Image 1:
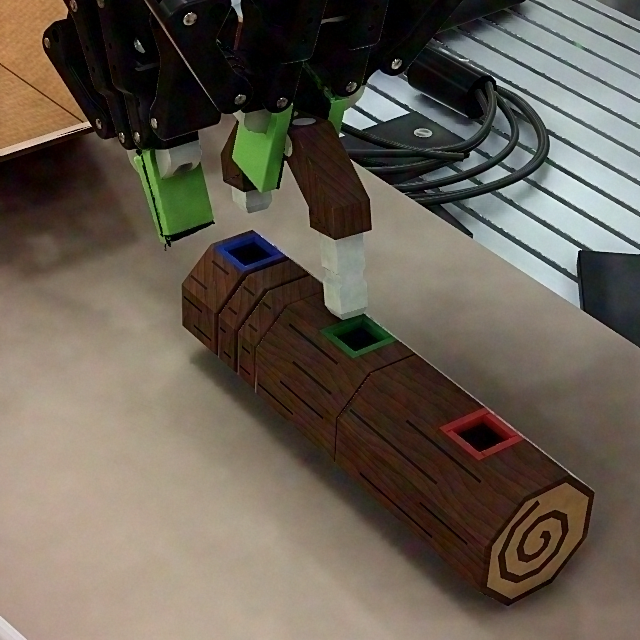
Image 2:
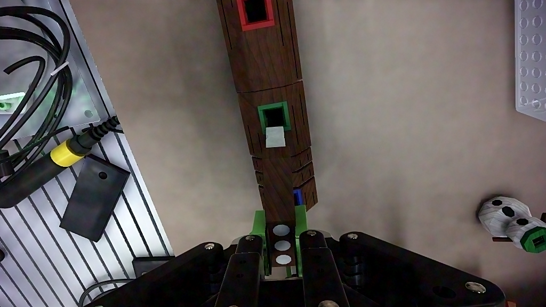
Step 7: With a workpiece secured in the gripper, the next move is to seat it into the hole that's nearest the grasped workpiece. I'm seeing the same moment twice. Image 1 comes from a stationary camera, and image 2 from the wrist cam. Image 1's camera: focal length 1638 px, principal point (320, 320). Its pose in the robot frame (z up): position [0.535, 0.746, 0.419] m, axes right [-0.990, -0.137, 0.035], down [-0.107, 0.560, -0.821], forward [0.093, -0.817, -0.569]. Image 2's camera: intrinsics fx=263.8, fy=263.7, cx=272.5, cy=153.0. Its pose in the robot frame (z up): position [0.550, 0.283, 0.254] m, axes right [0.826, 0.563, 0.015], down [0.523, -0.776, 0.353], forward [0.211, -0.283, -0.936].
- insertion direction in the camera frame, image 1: [-0.03, 0.82, 0.57]
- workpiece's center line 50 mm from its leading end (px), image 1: (337, 187)
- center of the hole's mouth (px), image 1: (358, 335)
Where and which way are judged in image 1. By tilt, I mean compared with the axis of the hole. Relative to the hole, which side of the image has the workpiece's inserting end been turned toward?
Right
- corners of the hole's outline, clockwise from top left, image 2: (263, 110), (282, 106), (285, 126), (266, 129)
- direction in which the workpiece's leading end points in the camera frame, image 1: [0.07, 0.92, 0.40]
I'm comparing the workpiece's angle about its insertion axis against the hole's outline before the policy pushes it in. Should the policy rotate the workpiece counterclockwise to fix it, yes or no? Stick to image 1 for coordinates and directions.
Yes.
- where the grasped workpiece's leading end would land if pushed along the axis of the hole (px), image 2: (274, 130)
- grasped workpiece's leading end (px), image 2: (274, 132)
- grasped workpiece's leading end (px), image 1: (346, 313)
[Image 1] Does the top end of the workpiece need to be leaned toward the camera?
Yes
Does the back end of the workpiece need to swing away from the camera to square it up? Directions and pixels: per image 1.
No
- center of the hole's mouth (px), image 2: (274, 118)
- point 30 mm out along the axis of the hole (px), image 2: (275, 129)
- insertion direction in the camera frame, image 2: [-0.02, -0.35, 0.94]
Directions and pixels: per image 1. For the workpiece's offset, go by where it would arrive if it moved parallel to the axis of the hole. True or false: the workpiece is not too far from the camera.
False
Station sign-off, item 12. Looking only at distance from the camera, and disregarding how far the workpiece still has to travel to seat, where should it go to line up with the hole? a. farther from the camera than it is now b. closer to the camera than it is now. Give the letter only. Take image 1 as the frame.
b
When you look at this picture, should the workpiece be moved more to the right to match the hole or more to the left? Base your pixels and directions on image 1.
right
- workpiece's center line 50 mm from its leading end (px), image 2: (277, 175)
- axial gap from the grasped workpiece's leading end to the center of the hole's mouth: 3.8 mm
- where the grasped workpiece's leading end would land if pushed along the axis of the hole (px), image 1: (346, 322)
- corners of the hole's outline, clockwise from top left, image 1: (331, 332), (361, 320), (385, 338), (354, 350)
